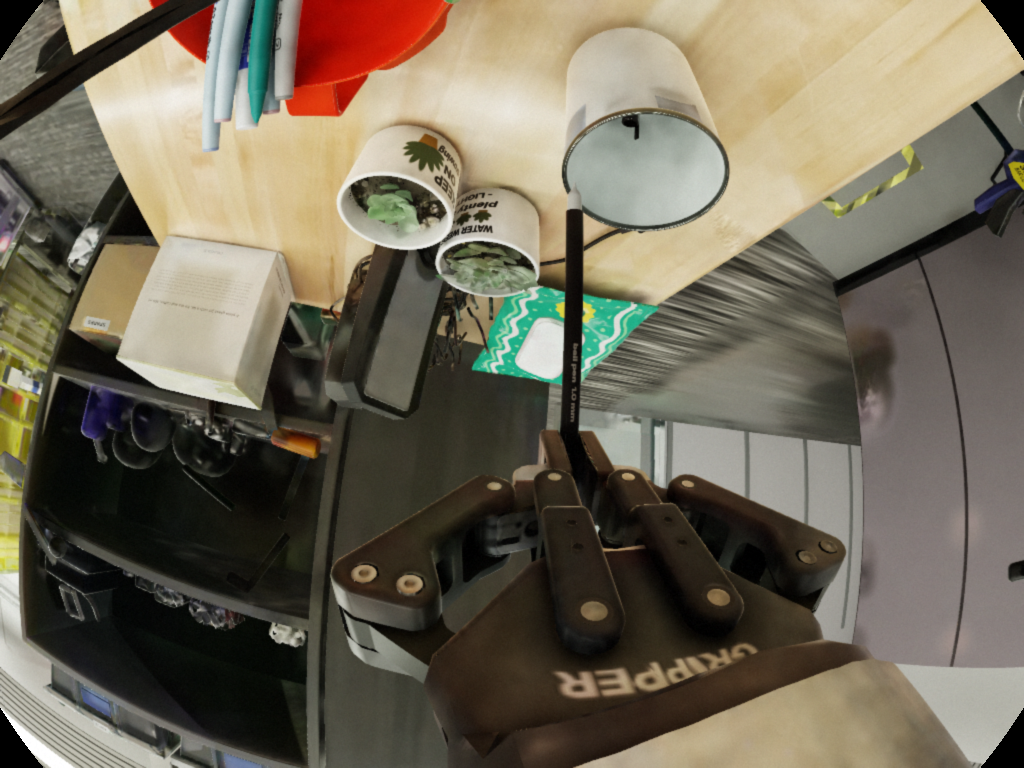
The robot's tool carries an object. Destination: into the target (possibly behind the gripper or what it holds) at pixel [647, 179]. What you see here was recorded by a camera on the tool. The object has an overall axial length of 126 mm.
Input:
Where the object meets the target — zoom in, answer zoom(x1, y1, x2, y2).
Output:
zoom(350, 0, 840, 490)
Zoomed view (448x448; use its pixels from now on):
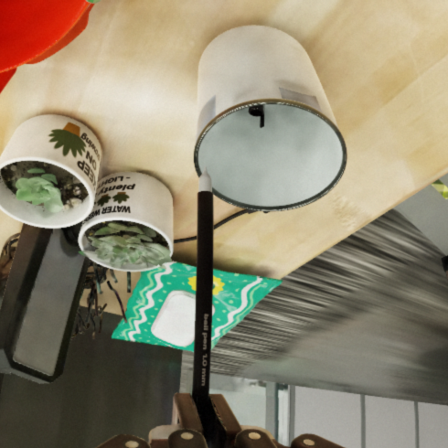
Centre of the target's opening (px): [271, 164]
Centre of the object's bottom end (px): [205, 166]
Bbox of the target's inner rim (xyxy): [197, 105, 343, 210]
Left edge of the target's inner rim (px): [197, 166]
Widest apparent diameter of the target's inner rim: 146 px
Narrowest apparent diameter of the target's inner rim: 105 px
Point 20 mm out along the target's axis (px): [275, 194]
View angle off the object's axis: 61°
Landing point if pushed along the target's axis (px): [205, 162]
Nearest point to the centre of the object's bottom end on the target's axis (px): [272, 168]
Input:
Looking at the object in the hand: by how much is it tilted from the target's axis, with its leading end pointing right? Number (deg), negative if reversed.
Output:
1
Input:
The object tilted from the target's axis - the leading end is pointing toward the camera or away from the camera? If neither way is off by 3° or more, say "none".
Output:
Toward
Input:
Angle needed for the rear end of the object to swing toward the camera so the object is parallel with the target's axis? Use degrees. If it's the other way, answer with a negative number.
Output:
18
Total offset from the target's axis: 31.5 mm
